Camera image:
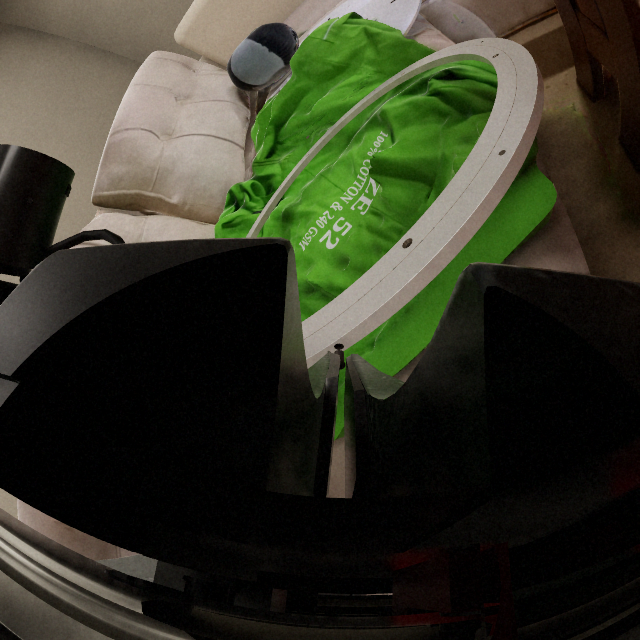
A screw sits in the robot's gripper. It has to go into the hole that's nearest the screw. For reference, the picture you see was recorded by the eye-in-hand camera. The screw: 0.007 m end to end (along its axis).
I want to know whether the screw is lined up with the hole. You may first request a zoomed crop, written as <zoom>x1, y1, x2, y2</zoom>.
<zoom>280, 310, 380, 410</zoom>
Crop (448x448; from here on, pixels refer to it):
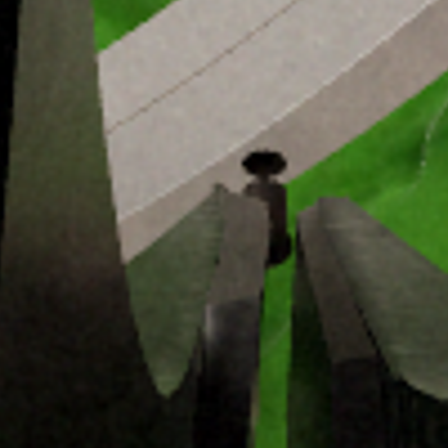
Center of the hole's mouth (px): [264, 164]
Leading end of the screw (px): [264, 192]
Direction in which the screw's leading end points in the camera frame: [0.02, -0.75, 0.66]
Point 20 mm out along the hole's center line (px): [267, 333]
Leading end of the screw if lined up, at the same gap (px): [265, 231]

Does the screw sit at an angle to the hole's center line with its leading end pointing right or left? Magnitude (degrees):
Unclear from this view: somewhere between 8° left and 25° right. I'd look again from closer, or from another side.

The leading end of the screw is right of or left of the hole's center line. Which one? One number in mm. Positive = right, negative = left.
-0.1

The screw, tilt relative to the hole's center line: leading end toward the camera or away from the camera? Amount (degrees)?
Hard to tell from this view: somewhere between 14° toward and 18° away. A closer look or another angle would help.

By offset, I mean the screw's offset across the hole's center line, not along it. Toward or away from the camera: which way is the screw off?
Toward the camera

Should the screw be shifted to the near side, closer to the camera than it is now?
No
